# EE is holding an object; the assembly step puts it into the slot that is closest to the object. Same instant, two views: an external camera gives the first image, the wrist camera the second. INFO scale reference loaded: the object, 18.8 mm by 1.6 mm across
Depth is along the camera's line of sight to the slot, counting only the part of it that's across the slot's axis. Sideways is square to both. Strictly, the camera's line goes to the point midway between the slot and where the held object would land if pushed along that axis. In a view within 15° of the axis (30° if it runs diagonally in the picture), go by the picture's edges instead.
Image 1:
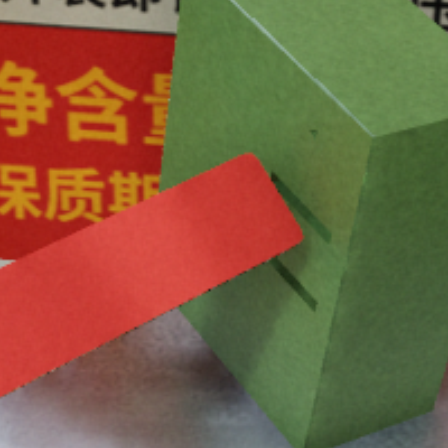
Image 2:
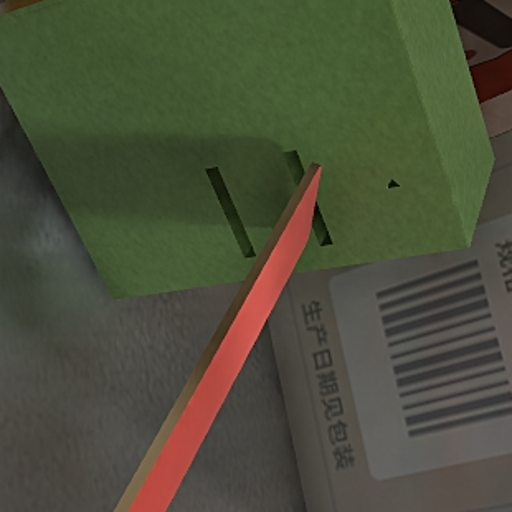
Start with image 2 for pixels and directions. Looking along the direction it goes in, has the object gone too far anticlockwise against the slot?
No
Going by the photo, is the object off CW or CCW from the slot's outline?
It's off 30.7° CW.
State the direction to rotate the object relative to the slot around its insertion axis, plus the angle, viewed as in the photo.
counterclockwise, 30.7°
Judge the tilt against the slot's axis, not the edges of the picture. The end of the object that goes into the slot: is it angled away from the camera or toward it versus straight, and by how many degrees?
Toward the camera, 9.6°
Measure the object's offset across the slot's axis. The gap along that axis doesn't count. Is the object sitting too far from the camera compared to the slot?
No
